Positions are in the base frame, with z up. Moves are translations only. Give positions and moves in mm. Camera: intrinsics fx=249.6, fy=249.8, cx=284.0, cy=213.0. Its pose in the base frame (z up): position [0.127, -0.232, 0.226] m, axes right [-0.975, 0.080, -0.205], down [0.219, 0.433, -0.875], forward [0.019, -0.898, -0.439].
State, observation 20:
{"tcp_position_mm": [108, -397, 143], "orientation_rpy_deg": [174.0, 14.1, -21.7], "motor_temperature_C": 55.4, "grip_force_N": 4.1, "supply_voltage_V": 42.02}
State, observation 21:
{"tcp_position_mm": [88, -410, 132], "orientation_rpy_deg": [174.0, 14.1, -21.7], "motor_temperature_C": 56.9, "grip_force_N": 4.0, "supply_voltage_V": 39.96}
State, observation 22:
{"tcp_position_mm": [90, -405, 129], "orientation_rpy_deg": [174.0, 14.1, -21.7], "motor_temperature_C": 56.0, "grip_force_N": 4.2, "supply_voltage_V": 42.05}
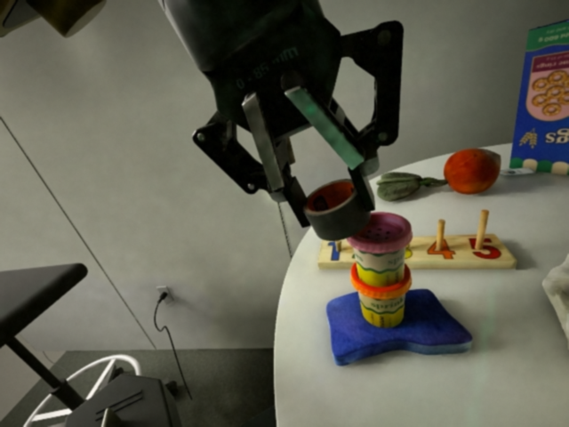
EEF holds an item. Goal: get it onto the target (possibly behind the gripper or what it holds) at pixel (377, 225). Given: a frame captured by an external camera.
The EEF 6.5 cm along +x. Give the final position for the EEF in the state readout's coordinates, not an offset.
[155, -405, 129]

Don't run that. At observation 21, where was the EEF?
[88, -410, 132]

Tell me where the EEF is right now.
[90, -405, 129]
